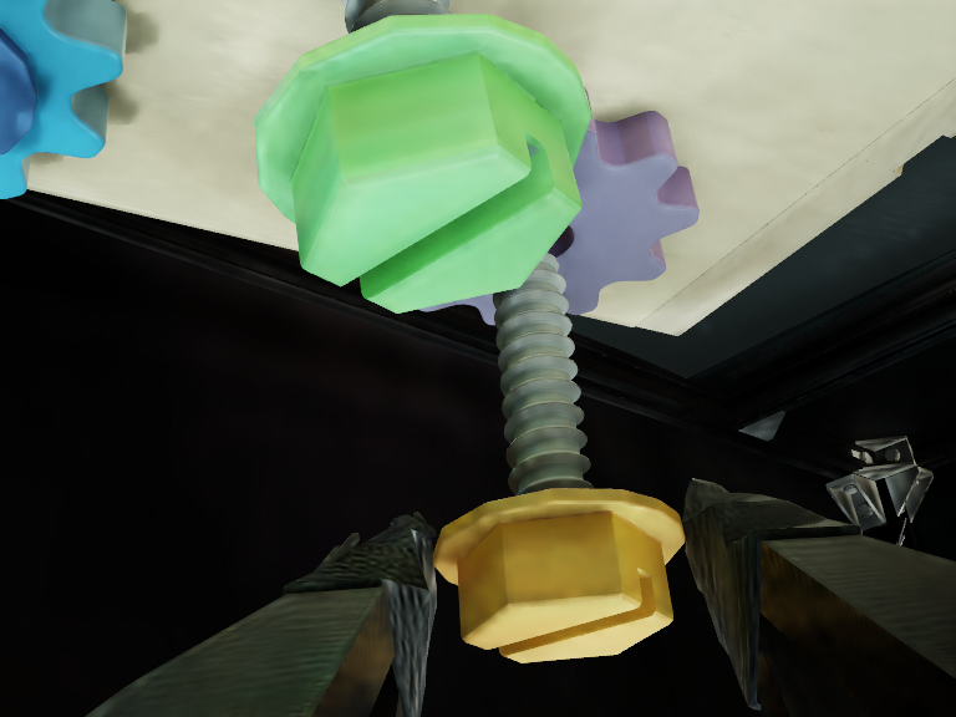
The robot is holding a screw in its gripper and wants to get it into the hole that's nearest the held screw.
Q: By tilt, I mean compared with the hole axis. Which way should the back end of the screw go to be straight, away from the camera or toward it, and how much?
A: Away from the camera, 5 degrees.
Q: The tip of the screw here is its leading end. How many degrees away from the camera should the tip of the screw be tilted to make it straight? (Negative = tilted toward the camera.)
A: -5°
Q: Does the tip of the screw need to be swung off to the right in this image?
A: No.
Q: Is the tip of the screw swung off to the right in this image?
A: Yes.
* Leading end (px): [524, 267]
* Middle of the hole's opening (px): [533, 242]
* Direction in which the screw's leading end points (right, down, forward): [-0.06, -0.84, 0.54]
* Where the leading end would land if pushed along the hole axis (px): [521, 243]
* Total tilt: 5°
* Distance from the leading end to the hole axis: 2 mm
